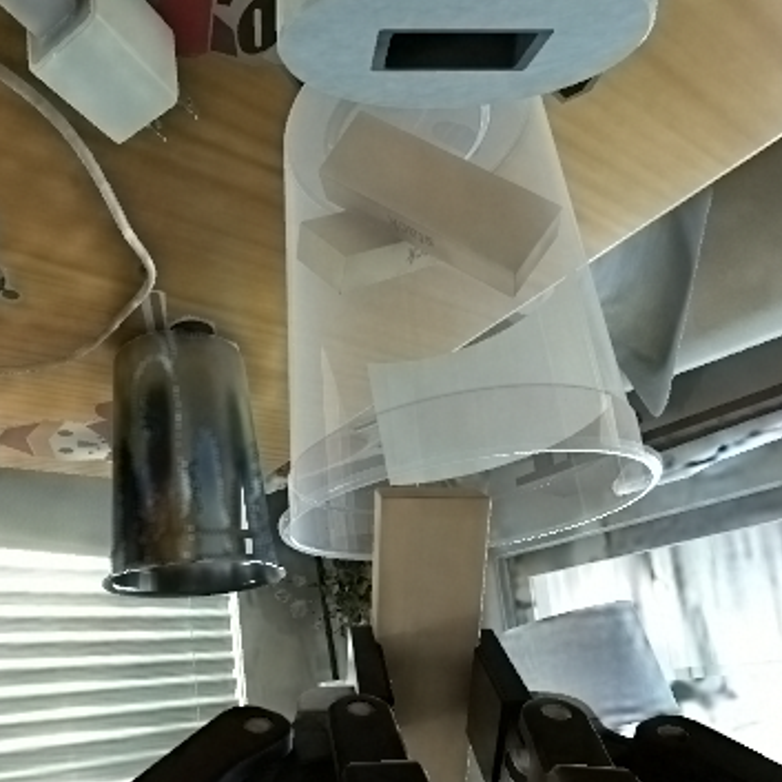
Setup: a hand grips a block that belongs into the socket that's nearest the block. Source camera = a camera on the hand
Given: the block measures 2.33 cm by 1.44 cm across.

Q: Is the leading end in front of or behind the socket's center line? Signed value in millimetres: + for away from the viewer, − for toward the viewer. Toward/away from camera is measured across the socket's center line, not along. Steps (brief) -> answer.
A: Leading end at [431, 491], socket at [456, 51]
Gap along the axis ≈ 77.7 mm
Pushed straight in, it lands at [458, 60]
Its miss has a component of 9.2 px away from the viewer
Scale that way ≈ 2.21 px/mm
Offset = 9.2 / 2.21 = 4.2 mm
Answer: 4.2

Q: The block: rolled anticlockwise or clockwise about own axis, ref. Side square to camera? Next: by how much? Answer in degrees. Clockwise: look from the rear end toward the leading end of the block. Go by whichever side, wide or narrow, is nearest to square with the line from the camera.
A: Clockwise, 10°

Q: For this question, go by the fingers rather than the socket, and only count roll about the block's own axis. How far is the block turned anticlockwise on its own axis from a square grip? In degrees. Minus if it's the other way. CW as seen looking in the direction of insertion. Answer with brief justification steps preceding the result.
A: Across its leading end, its midline runs from [377, 491] to [484, 492]
Square in the fingers, that would run from [377, 491] to [484, 492]
So it's rolled about 0°
Answer: 0

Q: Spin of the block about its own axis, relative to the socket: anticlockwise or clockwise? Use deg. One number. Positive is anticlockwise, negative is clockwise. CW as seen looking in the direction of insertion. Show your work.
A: Across its leading end, its midline runs from [377, 491] to [484, 492]
Matched to the socket, that would run from [377, 491] to [484, 492]
So it's rolled about 0°
Answer: 0

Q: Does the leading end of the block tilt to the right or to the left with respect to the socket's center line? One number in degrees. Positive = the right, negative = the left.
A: 0

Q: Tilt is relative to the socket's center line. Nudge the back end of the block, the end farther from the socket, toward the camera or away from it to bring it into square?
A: Away from it

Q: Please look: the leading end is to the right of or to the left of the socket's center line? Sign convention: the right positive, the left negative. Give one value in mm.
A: 0.5
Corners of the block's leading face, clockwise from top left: [375, 487], [476, 487], [492, 497], [381, 496]
